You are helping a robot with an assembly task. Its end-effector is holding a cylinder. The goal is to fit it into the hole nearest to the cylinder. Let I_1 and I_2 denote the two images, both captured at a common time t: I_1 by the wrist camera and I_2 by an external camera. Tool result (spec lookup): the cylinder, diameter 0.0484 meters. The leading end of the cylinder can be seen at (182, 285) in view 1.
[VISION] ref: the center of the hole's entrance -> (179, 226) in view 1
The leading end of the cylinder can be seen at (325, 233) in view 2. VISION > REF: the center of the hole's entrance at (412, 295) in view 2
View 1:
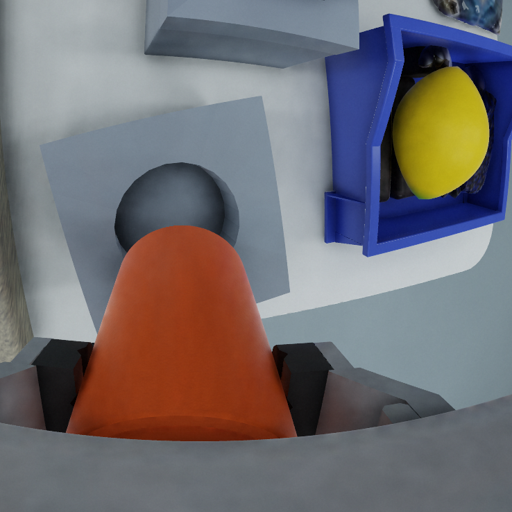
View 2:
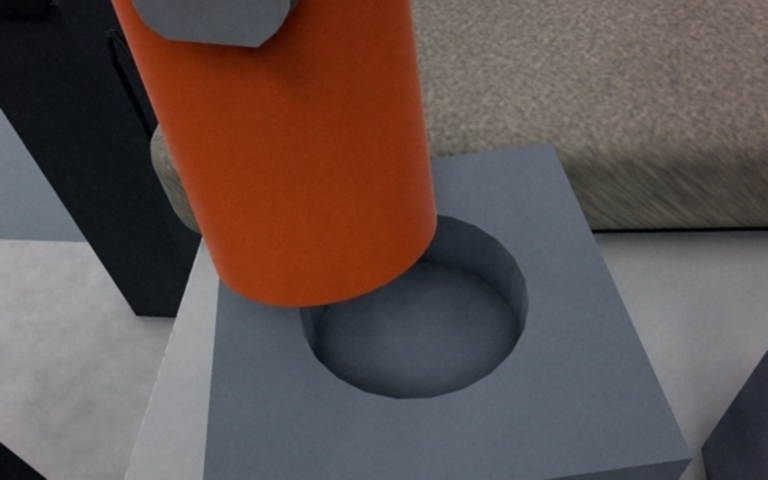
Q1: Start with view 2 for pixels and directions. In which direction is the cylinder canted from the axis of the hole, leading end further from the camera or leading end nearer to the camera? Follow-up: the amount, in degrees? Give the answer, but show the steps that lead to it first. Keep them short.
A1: If it were straight, the cylinder would be seen about 43° from end-on
It's seen about 56° from end-on
Its tail end leans 56 - 43 = 13° further from the camera, so its leading end points nearer to the camera
Answer: Nearer, 13 degrees
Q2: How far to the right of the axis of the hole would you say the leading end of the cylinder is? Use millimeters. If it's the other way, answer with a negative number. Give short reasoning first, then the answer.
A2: Leading end at (325, 233), hole at (412, 295)
Gap along the axis ≈ 18.2 mm
Pushed straight in, it lands at (337, 284)
Its miss has a component of 72.1 px to the left
Scale that way ≈ 4.27 px/mm
Offset = 72.1 / 4.27 = 16.9 mm
Answer: -16.9
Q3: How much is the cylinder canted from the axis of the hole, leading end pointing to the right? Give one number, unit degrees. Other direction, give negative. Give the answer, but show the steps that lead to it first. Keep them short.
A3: Leading end at (325, 233)
30 mm back along its center line: (293, 104)
If it were straight, that would be at (299, 122)
The difference has a component of 5.6 px to the left
At about 5.42 px/mm, that's 5.6 / 5.42 = 1.0 mm
Its tail end leans asin(1.0 / 30) = 2° that way, so its leading end points to the right
Answer: 2
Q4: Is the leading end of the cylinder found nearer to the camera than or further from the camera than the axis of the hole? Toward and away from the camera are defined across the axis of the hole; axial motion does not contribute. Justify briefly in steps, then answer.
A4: View 2: leading end at (325, 233), hole at (412, 295)
View 1: leading end at (182, 285), hole at (179, 226)
Let g be the gap along the axis, d the offset away from view 2's camera, and s the offset to the right in view 2
s ≈ -16.9 mm
In view 2 it looks 14.9 mm out along the axis: 0.6 g + 0.8 d + 0.08 s = 14.9
In view 1 it looks -13.1 mm across the axis (right is positive): -0.91 d + 0.41 s = -13.1
Solving: g = 18.0 mm, d = 6.8 mm
Answer: Further
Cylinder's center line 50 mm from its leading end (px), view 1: (181, 373)
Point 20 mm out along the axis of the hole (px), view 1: (190, 240)
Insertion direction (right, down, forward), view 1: [-0.19, -0.25, 0.95]
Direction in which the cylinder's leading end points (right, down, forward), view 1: [0.02, -0.34, 0.94]
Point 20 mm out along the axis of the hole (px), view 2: (407, 237)
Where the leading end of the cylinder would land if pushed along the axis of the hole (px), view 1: (173, 268)
